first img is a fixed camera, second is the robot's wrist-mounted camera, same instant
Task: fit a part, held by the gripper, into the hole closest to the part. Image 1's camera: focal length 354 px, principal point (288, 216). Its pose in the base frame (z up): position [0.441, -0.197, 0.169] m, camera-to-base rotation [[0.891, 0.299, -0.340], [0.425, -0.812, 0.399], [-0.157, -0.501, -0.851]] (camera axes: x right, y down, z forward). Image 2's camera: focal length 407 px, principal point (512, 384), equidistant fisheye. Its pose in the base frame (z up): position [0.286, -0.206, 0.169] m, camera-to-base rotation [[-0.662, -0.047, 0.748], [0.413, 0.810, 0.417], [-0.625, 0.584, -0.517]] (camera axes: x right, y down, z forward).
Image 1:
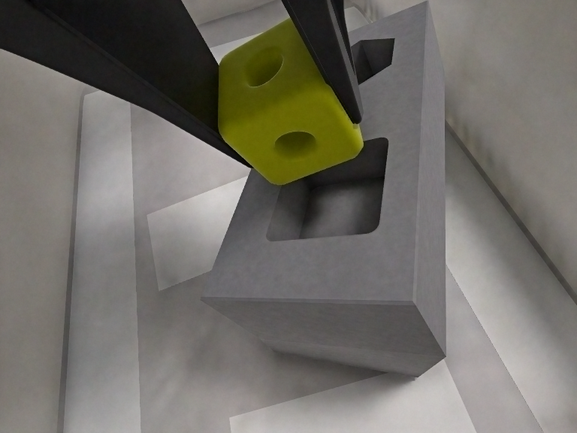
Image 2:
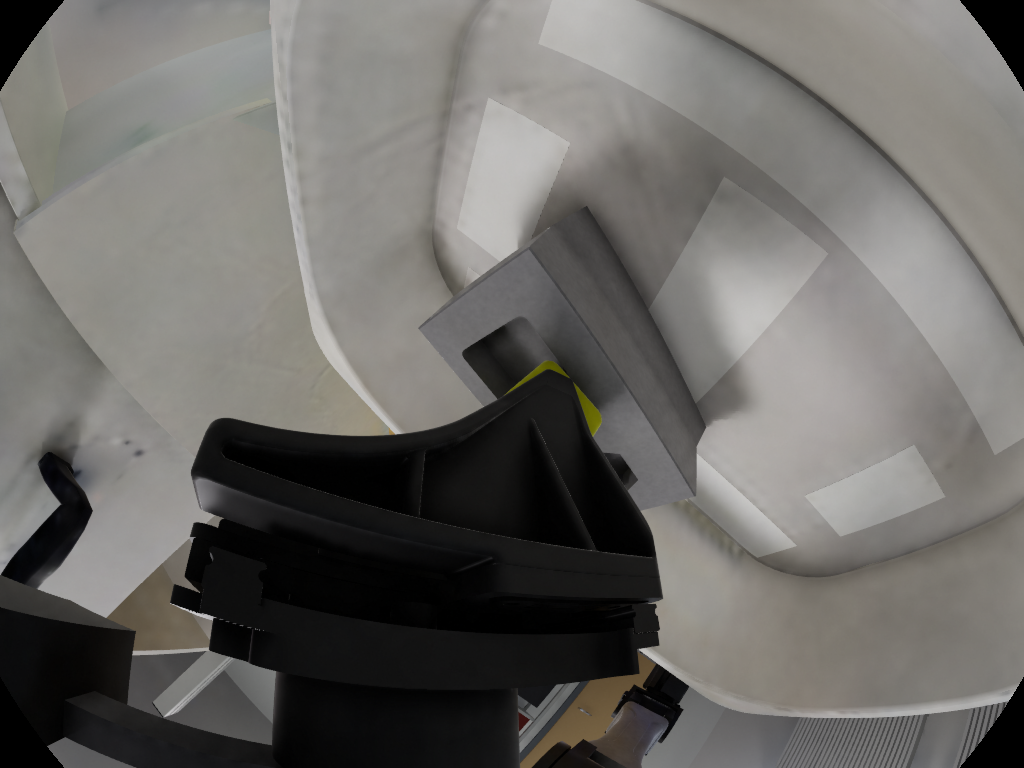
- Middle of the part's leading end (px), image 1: (313, 136)
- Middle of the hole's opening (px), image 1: (326, 188)
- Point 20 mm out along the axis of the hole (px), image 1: (297, 143)
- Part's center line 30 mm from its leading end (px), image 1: (267, 74)
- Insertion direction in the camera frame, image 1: [0.48, 0.58, 0.66]
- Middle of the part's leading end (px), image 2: (553, 406)
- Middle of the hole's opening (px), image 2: (516, 368)
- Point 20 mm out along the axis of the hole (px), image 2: (499, 396)
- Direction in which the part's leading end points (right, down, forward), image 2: [0.49, -0.40, 0.77]
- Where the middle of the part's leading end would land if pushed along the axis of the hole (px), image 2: (557, 399)
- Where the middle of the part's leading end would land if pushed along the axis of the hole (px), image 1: (319, 147)

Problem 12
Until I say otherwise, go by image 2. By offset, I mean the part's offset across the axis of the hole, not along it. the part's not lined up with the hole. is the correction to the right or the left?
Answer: to the left

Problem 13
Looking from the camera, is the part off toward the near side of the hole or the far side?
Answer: Far side

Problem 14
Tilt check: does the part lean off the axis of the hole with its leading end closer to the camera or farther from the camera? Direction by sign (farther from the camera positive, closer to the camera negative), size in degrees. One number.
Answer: 4

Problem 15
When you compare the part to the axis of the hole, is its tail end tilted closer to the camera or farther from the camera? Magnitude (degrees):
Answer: Closer, 4°

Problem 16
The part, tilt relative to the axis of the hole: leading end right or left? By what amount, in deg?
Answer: Right, 12°

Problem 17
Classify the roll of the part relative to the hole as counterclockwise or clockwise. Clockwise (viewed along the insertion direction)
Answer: Counterclockwise

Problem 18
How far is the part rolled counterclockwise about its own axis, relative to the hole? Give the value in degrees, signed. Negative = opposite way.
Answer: 14
